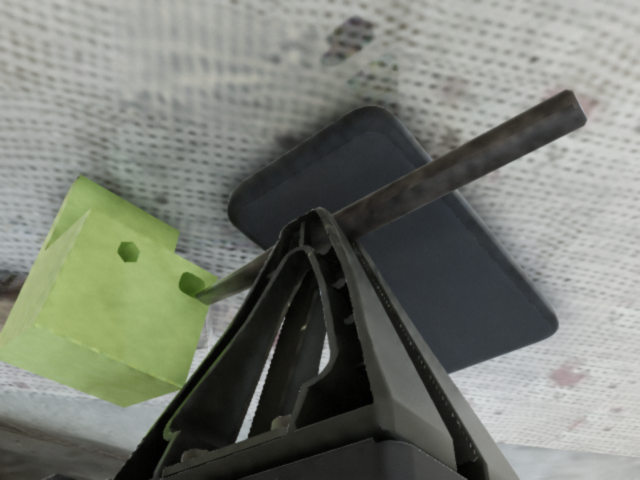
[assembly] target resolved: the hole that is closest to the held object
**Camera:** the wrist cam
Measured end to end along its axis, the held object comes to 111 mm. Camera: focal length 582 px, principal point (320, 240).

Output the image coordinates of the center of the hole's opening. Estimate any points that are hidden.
(192, 285)
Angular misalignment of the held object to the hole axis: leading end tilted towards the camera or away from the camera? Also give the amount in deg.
Towards, 14 degrees
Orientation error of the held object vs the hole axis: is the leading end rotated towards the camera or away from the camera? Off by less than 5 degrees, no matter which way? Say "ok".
Towards
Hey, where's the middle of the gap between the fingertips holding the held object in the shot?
(320, 231)
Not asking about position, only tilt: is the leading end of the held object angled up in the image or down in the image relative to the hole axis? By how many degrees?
0 degrees
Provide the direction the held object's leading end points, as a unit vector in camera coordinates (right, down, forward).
[-0.78, 0.40, 0.47]
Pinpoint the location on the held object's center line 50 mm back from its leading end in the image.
(337, 229)
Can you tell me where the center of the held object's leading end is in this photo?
(202, 300)
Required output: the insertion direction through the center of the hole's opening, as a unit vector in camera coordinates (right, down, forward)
[-0.66, 0.33, 0.67]
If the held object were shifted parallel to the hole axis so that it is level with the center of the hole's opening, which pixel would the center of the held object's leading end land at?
(196, 303)
